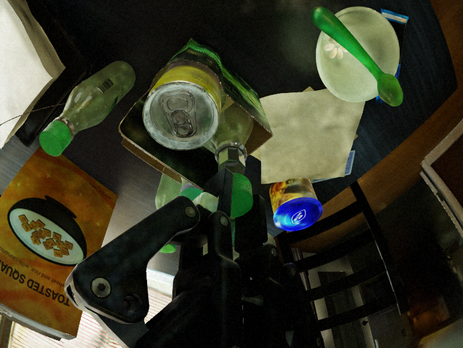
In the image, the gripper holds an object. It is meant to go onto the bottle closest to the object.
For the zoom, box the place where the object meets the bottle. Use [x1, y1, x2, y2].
[180, 130, 280, 230]
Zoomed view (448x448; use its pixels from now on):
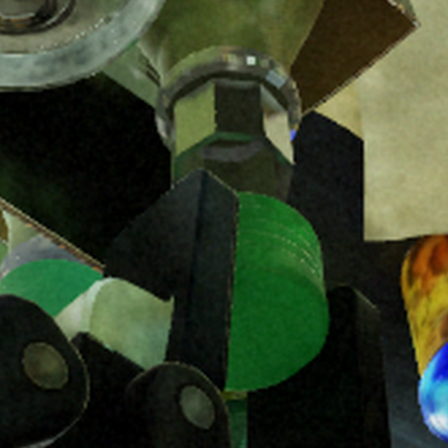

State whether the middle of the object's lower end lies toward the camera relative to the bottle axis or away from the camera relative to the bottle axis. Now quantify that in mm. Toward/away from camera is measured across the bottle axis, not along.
away, 3.7 mm

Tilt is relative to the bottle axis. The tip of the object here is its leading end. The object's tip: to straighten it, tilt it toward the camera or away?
Toward, by 8°.

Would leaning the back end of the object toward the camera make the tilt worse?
Yes
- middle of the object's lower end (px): (235, 254)
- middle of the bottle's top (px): (232, 179)
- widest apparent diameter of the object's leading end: 164 px
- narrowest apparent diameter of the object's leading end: 128 px
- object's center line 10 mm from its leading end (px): (238, 295)
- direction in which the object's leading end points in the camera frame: [-0.04, -0.56, 0.83]
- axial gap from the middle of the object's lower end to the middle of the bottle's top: 13.5 mm
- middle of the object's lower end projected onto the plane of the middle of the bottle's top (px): (232, 196)
